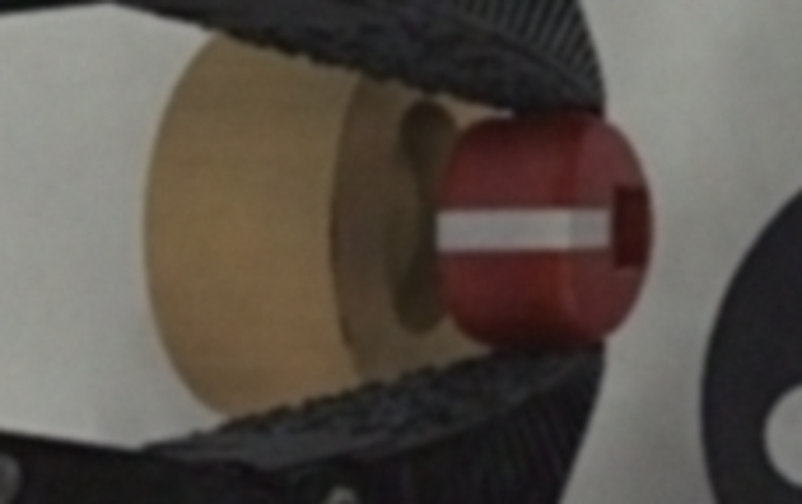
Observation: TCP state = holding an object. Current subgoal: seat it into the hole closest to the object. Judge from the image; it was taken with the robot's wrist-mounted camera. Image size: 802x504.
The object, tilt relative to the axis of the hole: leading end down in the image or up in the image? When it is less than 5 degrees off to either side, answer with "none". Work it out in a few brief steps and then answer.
Leading end at (489, 230)
10 mm back along its center line: (557, 229)
If it were straight, that would be at (560, 230)
The difference has a component of 1.3 px up in the image
At about 6.97 px/mm, that's 1.3 / 6.97 = 0.2 mm
Its rear end leans asin(0.2 / 10) = 1° that way, so its leading end points down in the image
Answer: none
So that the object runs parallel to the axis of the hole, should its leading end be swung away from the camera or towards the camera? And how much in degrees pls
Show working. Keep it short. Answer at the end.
If it were straight, the object would be seen about 70° from end-on
It's seen about 63° from end-on
Its rear end leans 70 - 63 = 7° towards the camera, so its leading end points away from the camera
Answer: Towards, 7 degrees
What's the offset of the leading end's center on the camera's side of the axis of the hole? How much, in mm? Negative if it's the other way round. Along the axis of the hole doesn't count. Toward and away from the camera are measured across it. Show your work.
Leading end at (489, 230), hole at (433, 216)
Gap along the axis ≈ 18.2 mm
Pushed straight in, it lands at (359, 230)
Its miss has a component of 73.2 px towards the camera
Scale that way ≈ 2.95 px/mm
Offset = 73.2 / 2.95 = 24.8 mm
Answer: 24.8
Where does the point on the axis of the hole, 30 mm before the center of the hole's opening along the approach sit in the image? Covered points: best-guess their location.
(621, 217)
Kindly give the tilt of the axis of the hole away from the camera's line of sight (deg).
67 degrees
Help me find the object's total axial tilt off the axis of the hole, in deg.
6 degrees
